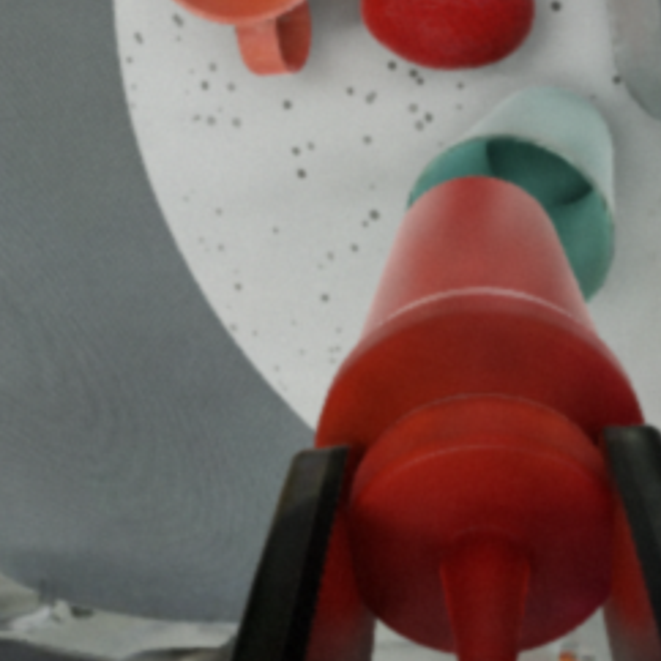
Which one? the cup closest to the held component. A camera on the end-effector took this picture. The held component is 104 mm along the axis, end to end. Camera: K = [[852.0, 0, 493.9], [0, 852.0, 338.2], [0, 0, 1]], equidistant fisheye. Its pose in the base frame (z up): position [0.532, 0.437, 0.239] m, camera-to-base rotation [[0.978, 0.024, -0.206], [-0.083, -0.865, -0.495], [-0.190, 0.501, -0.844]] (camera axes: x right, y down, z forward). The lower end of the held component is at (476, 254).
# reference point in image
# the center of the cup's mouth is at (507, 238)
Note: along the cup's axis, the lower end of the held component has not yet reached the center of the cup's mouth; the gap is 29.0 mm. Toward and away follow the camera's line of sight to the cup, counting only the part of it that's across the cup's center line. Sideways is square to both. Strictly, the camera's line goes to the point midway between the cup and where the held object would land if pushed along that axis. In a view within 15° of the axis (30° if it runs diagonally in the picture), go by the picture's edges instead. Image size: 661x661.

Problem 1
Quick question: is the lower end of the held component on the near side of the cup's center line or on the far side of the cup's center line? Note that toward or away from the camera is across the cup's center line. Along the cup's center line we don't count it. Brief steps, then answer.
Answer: Leading end at (476, 254), cup at (507, 238)
Gap along the axis ≈ 29.0 mm
Pushed straight in, it lands at (503, 199)
Its miss has a component of 33.5 px to the near side
Scale that way ≈ 4.09 px/mm
Offset = 33.5 / 4.09 = 8.2 mm
Answer: Near side
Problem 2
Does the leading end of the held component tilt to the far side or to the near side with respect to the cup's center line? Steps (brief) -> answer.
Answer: Leading end at (476, 254)
50 mm back along its center line: (479, 373)
If it were straight, that would be at (401, 403)
The difference has a component of 54.1 px to the near side
At about 5.82 px/mm, that's 54.1 / 5.82 = 9.3 mm
Its back end leans asin(9.3 / 50) = 11° that way, so its leading end points to the far side
Answer: Far side
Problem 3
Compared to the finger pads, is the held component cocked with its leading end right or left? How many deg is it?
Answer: 0°
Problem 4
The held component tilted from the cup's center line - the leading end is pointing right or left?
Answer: Left
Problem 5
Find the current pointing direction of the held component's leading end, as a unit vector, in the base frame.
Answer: [-0.23, -0.09, -0.97]
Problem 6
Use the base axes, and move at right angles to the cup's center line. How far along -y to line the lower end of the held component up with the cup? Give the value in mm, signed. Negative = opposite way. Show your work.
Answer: Move right ≈ 4.4 mm, along [0.88, -0.47, 0.00]
Move to the far side ≈ 8.2 mm, along [-0.47, -0.88, 0.00]
y: 4.4 × -0.47 + 8.2 × -0.88 = -9.3 mm
Answer: 9.3
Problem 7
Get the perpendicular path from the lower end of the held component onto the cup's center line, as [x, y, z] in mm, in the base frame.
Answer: [0.0, -9.3, 0.0]
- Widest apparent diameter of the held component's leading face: 164 px
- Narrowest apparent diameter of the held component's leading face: 154 px
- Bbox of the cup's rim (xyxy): [409, 141, 608, 327]
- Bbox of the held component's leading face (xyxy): [394, 174, 557, 329]
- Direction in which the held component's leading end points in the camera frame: [-0.03, -0.41, 0.91]
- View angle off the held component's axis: 19°
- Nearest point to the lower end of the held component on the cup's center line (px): (480, 297)
